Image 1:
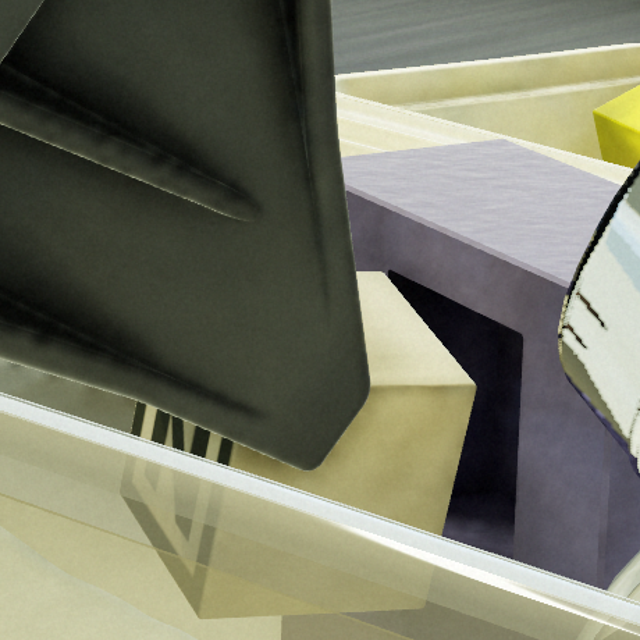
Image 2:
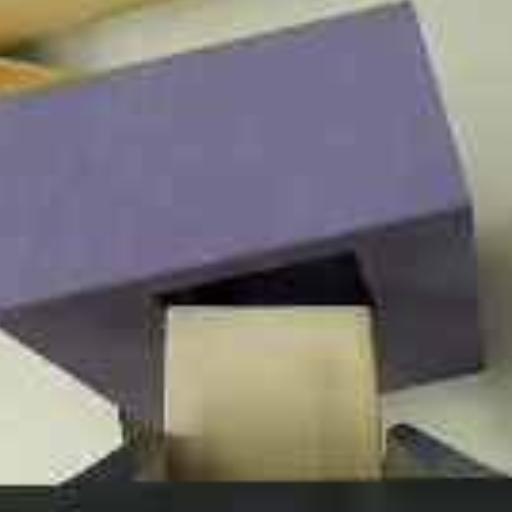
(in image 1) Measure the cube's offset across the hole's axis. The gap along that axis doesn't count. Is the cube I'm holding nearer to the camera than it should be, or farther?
It's farther than it should be.

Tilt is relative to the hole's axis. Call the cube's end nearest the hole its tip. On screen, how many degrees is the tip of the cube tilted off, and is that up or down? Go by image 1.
7°, down

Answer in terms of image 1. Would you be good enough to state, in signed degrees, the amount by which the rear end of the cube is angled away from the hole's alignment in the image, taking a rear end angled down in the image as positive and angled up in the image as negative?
-7°

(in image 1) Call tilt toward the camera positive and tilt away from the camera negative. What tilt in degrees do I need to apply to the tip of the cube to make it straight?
-5°

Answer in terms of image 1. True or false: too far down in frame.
True

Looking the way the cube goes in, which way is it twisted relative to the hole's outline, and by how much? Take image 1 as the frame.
Clockwise, 12°

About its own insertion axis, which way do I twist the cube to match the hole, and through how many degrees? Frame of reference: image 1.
Counterclockwise, through 12 degrees.
